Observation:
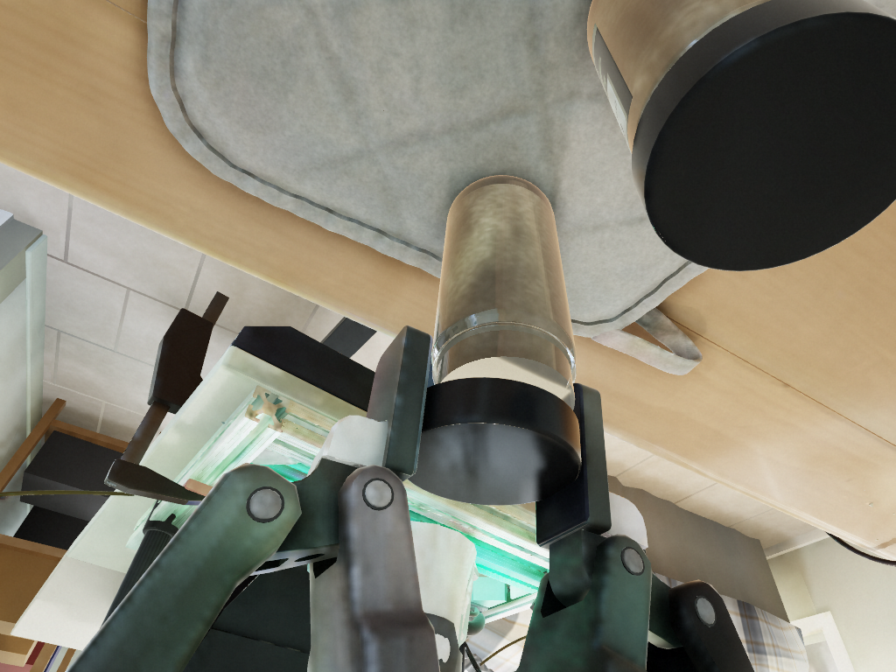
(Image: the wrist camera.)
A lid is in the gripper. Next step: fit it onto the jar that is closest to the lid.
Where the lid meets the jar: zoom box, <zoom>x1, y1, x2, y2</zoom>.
<zoom>370, 280, 710, 620</zoom>
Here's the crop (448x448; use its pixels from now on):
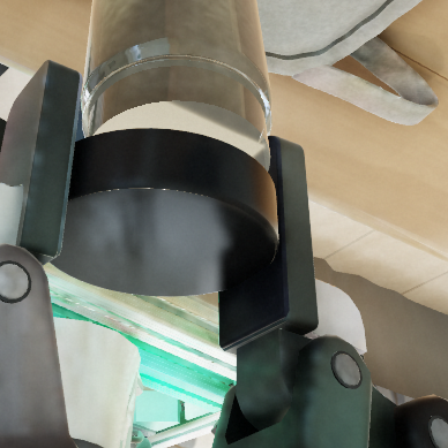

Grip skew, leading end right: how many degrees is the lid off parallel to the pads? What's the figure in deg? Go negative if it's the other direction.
0

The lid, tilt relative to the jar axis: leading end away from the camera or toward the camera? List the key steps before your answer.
Leading end at (155, 194)
10 mm back along its center line: (153, 244)
If it were straight, that would be at (155, 241)
The difference has a component of 3.2 px away from the camera
At about 3.12 px/mm, that's 3.2 / 3.12 = 1.0 mm
Its rear end leans asin(1.0 / 10) = 6° that way, so its leading end points toward the camera
Answer: Toward

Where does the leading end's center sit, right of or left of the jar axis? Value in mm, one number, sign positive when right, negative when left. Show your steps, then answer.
Leading end at (155, 194), jar at (176, 164)
Gap along the axis ≈ 7.9 mm
Pushed straight on, it lands at (155, 161)
Its miss has a component of 20.8 px left
Scale that way ≈ 5.19 px/mm
Offset = 20.8 / 5.19 = 4.0 mm
Answer: -4.0

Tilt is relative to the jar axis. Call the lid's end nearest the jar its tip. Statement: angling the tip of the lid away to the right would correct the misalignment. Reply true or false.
false

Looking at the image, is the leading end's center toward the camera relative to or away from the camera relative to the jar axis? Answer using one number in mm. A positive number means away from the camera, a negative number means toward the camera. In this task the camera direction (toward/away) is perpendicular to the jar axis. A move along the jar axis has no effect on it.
-0.8

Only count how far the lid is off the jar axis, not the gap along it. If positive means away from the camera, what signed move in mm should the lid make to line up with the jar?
+0.8 mm
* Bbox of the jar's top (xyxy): [86, 101, 270, 216]
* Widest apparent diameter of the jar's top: 184 px
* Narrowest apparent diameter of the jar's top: 115 px
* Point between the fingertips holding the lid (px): (156, 124)
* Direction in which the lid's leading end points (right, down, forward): [0.08, -0.77, 0.64]
